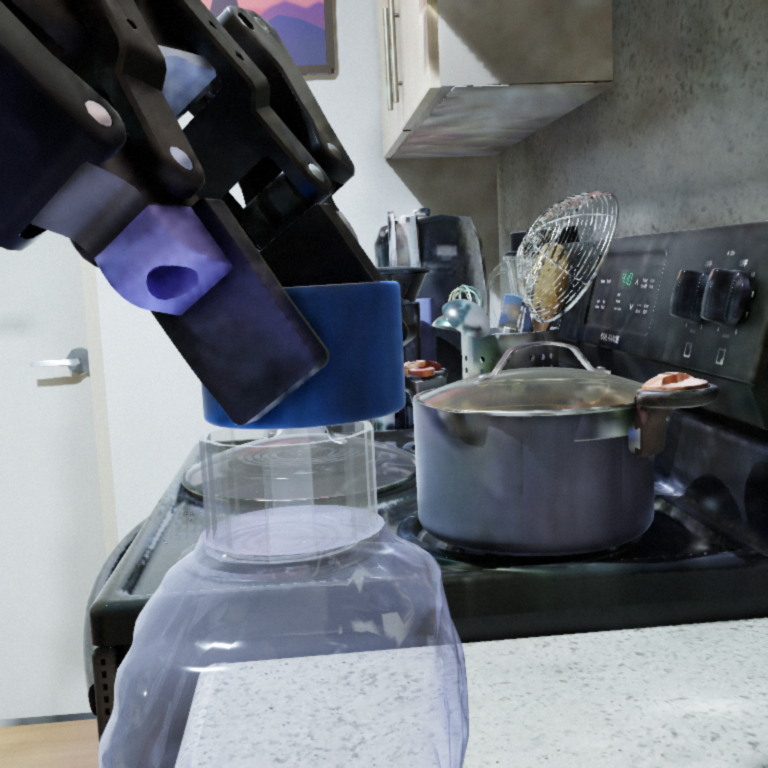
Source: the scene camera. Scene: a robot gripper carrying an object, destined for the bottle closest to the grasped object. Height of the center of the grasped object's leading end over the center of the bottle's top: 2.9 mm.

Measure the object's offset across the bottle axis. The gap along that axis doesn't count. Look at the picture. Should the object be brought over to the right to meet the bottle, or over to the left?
left
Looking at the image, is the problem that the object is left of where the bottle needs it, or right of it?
It's right of it.
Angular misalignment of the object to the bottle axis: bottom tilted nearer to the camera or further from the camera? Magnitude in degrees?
Nearer, 1°
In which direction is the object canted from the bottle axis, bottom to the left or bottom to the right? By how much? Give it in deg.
0°
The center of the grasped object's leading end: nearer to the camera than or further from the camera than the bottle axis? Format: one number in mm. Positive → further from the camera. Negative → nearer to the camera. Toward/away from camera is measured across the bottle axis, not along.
+1.1
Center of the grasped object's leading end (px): (305, 414)
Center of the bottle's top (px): (286, 430)
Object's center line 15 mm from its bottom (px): (301, 342)
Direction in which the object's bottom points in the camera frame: [0.05, 0.99, 0.11]
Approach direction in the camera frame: [0.05, 0.99, 0.12]
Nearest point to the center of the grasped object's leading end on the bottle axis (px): (285, 416)
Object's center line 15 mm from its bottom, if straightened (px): (301, 342)
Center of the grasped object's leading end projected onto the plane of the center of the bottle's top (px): (306, 428)
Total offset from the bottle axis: 4.2 mm
